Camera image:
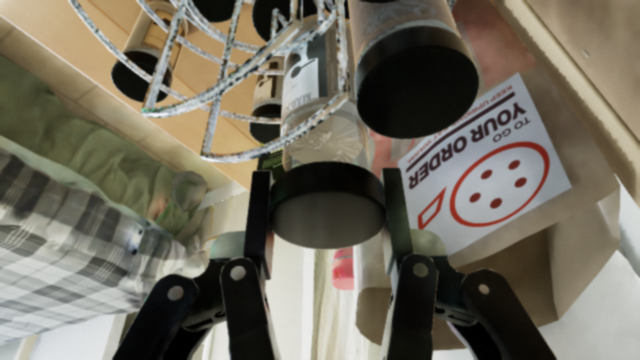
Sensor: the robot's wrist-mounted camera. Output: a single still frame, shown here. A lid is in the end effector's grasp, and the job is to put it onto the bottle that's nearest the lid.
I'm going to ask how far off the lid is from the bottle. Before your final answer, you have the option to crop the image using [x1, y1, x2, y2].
[240, 70, 450, 280]
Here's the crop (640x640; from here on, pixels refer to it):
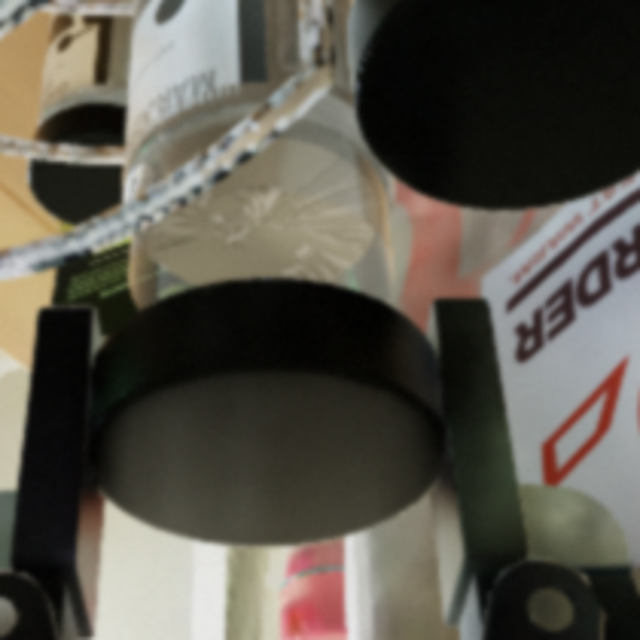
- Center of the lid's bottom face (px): [264, 386]
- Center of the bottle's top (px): [259, 223]
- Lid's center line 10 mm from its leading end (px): [266, 452]
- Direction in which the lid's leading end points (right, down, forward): [-0.01, -0.80, 0.60]
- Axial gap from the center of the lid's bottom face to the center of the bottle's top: 36.7 mm
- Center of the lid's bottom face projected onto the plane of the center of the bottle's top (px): [259, 180]
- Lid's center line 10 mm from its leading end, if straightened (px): [266, 452]
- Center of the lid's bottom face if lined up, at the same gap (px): [265, 425]
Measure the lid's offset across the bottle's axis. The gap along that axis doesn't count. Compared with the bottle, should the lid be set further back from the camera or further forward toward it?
Further back
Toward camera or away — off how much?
9.7 mm toward the camera.
